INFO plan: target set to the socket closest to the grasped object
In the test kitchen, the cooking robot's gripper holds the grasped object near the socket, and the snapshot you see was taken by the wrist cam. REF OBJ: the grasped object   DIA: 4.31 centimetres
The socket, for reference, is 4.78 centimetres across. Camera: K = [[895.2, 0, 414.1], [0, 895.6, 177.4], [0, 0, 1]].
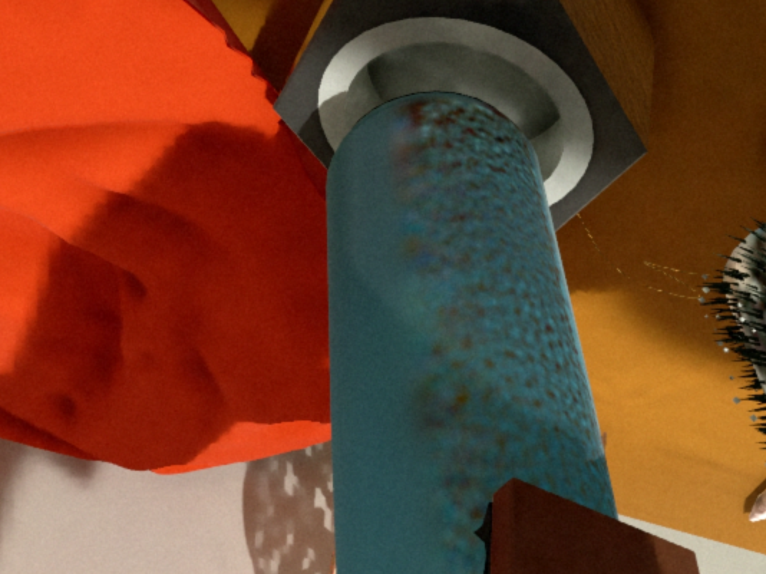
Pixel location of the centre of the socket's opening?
[452, 130]
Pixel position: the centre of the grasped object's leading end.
[429, 162]
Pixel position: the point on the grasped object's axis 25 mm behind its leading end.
[441, 252]
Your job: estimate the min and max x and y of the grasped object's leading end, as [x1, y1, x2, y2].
[336, 89, 522, 225]
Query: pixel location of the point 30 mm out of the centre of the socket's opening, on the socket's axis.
[422, 238]
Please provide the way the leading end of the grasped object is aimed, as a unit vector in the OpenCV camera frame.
[-0.07, -0.70, 0.71]
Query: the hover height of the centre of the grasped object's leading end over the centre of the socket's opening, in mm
10 mm
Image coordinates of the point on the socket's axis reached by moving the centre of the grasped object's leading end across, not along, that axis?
[443, 163]
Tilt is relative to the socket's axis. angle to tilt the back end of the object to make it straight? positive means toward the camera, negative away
-6°
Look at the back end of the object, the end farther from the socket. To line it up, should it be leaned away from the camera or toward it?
Away
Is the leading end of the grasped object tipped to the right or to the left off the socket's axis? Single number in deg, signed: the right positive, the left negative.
-16
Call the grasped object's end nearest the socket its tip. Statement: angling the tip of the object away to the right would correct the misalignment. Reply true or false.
true
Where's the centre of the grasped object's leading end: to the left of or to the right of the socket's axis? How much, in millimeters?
left, 3 mm
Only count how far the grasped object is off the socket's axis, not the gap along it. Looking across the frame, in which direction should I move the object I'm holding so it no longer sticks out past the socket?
To the right.
